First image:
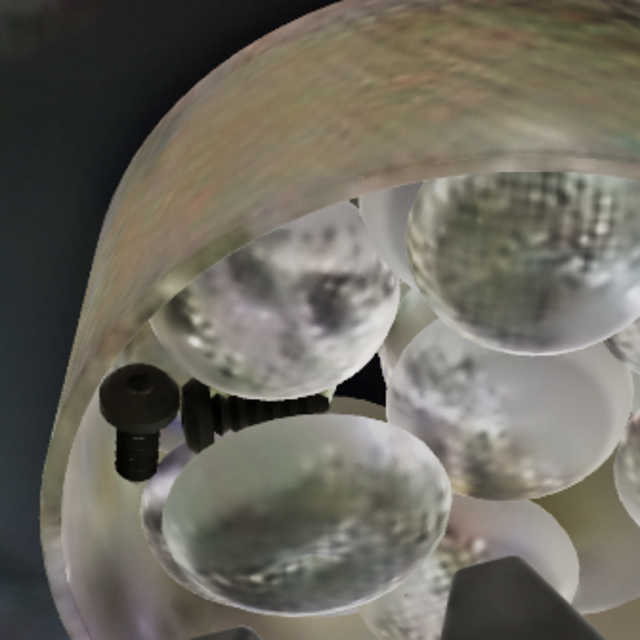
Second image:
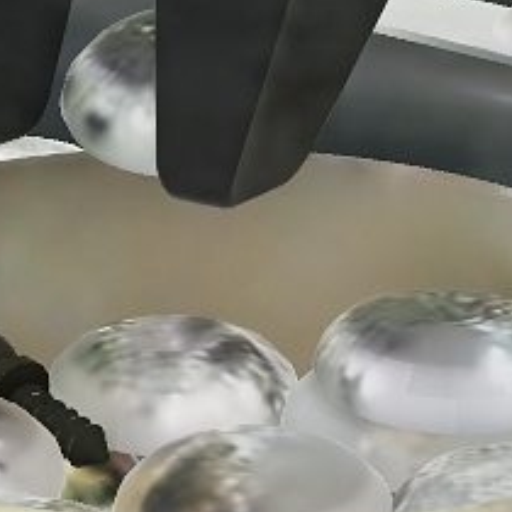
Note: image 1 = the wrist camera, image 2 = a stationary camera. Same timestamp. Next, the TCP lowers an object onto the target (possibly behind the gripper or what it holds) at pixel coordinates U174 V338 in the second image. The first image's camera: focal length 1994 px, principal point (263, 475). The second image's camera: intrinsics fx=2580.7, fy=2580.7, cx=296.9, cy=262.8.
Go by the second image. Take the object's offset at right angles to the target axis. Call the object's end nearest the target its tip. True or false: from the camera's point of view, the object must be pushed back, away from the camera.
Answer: True
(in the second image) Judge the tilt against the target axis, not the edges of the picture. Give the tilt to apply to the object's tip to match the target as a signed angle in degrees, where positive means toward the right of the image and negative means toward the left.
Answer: -5°
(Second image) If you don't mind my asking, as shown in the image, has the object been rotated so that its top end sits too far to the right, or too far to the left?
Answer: Its top end sits 5° too far to the left.
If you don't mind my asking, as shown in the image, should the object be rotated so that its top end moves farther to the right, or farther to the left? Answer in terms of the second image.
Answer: Its top end should move 5° farther to the right.
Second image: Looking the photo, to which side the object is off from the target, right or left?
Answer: Right
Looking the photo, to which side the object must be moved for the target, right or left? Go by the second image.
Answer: Left
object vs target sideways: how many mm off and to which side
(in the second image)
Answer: 1 mm, right
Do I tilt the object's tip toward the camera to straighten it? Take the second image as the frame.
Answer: Yes.
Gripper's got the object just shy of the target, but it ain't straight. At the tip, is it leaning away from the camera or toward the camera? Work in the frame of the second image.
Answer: Away
